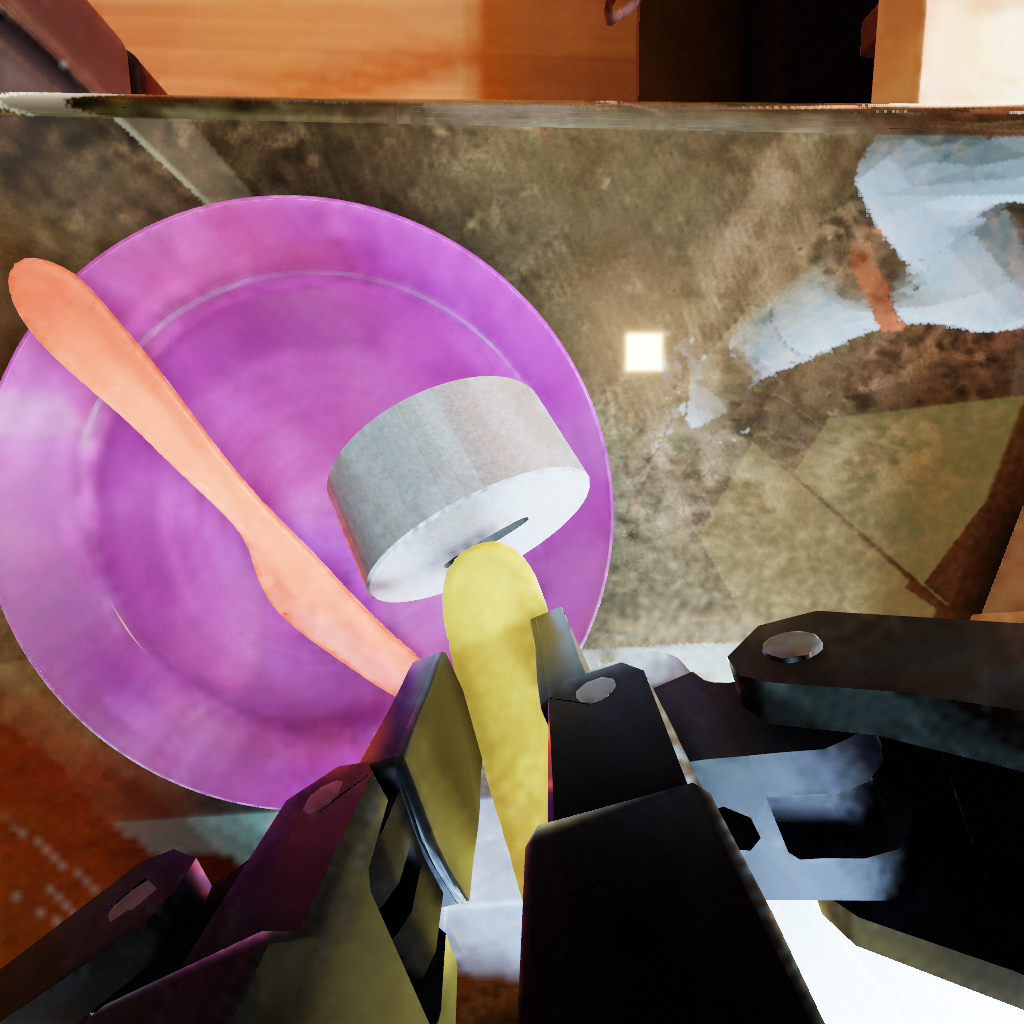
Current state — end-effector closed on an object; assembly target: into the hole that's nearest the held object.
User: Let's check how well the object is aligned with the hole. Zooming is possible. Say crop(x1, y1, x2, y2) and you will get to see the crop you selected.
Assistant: crop(350, 480, 740, 870)
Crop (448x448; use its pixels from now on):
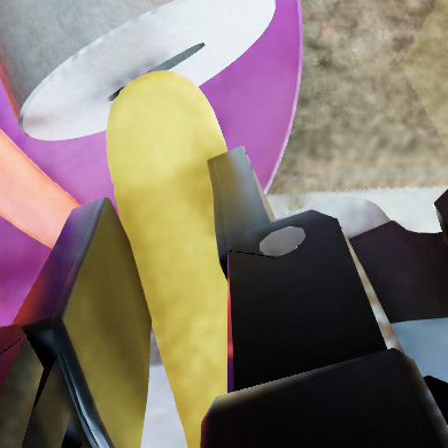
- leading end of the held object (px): x=144, y=74
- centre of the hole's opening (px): x=155, y=72
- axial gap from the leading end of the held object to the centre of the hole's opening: 1.3 mm
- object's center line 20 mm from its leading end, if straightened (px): x=192, y=167
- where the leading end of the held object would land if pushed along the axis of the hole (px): x=141, y=69
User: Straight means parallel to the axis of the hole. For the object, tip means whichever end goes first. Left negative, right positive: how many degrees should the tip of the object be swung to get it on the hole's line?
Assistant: -11°
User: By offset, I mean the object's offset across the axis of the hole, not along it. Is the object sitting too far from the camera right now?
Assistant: No
